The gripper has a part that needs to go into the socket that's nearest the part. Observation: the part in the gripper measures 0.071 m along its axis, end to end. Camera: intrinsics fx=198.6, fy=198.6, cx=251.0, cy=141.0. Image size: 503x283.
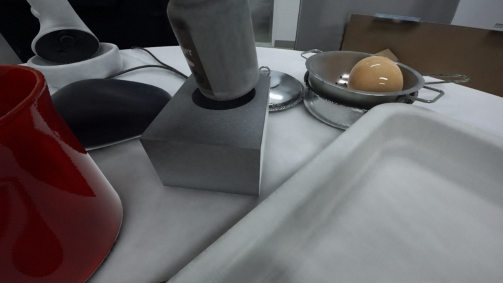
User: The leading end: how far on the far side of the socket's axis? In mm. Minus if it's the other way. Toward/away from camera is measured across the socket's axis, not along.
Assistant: 6.7

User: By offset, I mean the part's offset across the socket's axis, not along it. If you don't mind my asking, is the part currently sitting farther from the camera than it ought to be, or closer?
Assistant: farther

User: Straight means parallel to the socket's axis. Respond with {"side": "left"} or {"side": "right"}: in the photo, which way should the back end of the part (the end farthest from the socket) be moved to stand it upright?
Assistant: {"side": "right"}

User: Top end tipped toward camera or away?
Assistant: toward

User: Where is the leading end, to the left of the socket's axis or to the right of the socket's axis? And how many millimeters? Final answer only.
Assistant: Right, 4.8 mm
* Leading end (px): [229, 80]
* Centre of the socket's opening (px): [224, 92]
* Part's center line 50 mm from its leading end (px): [207, 2]
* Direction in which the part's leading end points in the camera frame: [0.13, 0.53, 0.84]
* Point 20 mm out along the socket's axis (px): [220, 64]
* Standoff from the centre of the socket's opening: 5.8 mm
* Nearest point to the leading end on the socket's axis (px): [223, 85]
